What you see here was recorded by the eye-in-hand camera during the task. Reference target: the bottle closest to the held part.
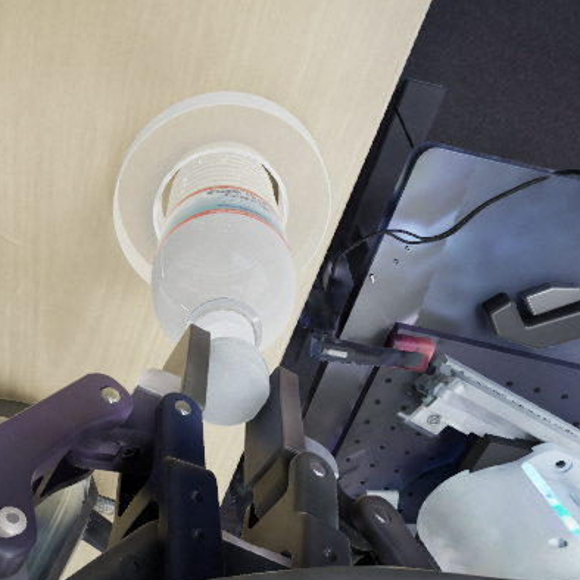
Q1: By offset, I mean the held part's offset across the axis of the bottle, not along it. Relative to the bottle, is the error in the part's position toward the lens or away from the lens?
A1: Toward the lens
